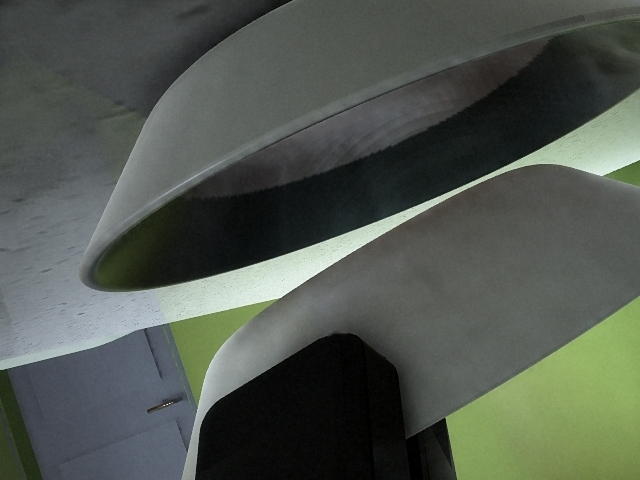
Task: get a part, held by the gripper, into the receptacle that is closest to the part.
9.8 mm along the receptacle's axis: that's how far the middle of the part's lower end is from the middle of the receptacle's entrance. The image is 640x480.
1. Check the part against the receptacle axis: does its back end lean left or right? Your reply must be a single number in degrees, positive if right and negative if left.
9
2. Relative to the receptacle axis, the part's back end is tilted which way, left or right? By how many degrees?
9 deg right
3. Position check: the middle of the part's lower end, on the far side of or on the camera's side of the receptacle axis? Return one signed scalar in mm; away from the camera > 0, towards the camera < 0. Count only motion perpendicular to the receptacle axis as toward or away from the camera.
5
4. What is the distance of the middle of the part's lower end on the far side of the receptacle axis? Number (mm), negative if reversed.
5
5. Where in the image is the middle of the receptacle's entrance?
(385,178)
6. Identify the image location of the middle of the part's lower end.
(373,256)
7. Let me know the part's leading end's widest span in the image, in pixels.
381
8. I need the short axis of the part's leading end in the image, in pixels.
31
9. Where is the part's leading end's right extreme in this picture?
(537,160)
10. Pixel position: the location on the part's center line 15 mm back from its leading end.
(424,341)
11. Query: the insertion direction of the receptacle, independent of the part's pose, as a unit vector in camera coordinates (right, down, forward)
[-0.36, -0.92, 0.13]
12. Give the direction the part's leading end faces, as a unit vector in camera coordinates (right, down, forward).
[-0.50, -0.86, 0.13]
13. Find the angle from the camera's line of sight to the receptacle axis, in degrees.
80
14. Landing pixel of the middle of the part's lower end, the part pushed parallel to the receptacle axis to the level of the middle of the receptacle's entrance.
(350,198)
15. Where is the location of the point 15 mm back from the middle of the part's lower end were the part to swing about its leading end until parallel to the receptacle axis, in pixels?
(410,348)
